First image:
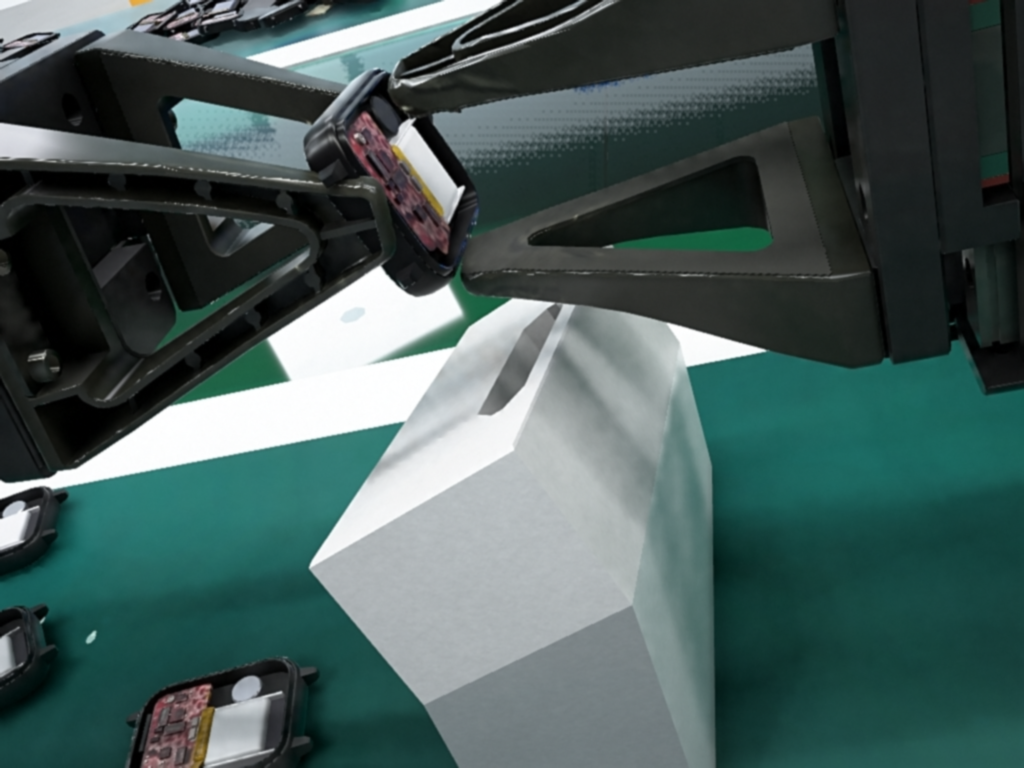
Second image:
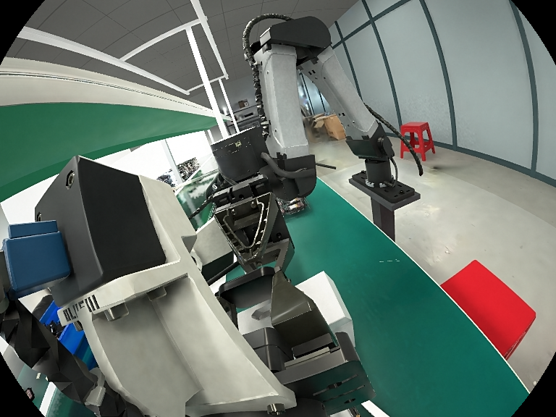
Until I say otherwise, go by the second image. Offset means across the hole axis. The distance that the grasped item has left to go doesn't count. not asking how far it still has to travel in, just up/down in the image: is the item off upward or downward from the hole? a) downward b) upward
b
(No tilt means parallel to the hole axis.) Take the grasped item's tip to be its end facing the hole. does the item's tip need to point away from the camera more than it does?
no
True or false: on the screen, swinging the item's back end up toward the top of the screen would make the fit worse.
True
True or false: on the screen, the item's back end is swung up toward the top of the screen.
True
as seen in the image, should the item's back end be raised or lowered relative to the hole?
it should be lowered.
